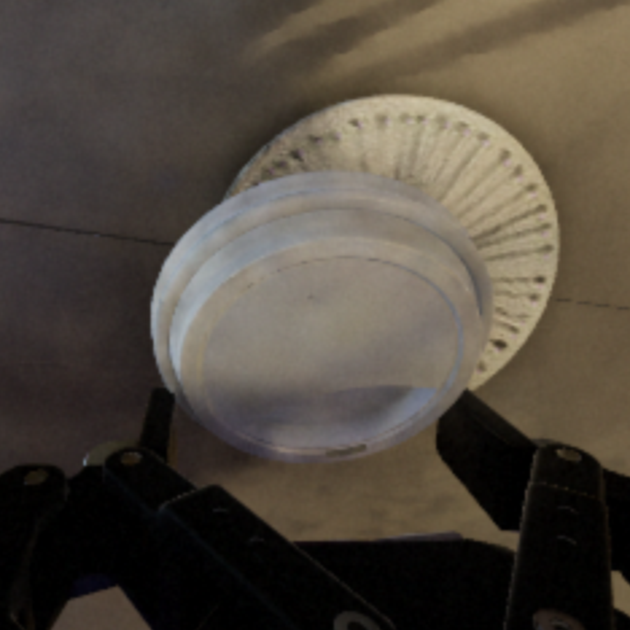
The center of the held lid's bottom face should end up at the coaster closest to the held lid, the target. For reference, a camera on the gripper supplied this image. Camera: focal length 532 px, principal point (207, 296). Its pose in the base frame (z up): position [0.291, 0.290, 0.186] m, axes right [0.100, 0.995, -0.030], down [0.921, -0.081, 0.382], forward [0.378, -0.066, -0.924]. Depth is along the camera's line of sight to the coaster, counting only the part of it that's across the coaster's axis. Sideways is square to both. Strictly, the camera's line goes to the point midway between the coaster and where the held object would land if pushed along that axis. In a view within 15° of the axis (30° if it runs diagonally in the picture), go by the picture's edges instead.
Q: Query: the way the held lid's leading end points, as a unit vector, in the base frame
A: [-0.23, -0.01, -0.97]

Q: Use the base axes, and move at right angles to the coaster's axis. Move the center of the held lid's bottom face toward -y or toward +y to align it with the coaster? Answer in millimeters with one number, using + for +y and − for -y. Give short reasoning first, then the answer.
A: Move to the right ≈ 21.7 mm, along [-0.43, 0.91, 0.00]
Move further from the camera ≈ 4.6 mm, along [0.91, 0.43, 0.00]
y: 21.7 × 0.91 + 4.6 × 0.43 = 21.7 mm
Answer: 21.7

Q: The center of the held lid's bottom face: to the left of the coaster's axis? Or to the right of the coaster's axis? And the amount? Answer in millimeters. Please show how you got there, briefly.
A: Leading end at (313, 325), coaster at (378, 281)
Gap along the axis ≈ 15.7 mm
Pushed straight on, it lands at (305, 303)
Its miss has a component of 73.6 px to the left
Scale that way ≈ 3.39 px/mm
Offset = 73.6 / 3.39 = 21.7 mm
Answer: Left, 21.7 mm

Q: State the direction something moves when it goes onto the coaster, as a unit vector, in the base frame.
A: [0.00, 0.00, -1.00]

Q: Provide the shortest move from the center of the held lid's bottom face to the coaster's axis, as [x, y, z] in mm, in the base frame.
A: [-5.1, 21.6, 0.0]

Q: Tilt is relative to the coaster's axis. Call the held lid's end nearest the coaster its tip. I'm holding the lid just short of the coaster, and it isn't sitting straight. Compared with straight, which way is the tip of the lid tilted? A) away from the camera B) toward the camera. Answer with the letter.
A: B

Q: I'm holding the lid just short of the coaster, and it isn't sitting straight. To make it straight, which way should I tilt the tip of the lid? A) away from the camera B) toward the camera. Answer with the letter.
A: A

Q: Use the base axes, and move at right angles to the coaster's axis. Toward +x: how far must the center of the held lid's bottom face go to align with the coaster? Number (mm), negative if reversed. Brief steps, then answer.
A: Move to the right ≈ 21.7 mm, along [-0.43, 0.91, 0.00]
Move further from the camera ≈ 4.6 mm, along [0.91, 0.43, 0.00]
x: 21.7 × -0.43 + 4.6 × 0.91 = -5.1 mm
Answer: -5.1

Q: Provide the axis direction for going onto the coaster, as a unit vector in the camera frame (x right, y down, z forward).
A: [0.03, -0.38, 0.92]

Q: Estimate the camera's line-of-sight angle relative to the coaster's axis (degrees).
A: 26 deg
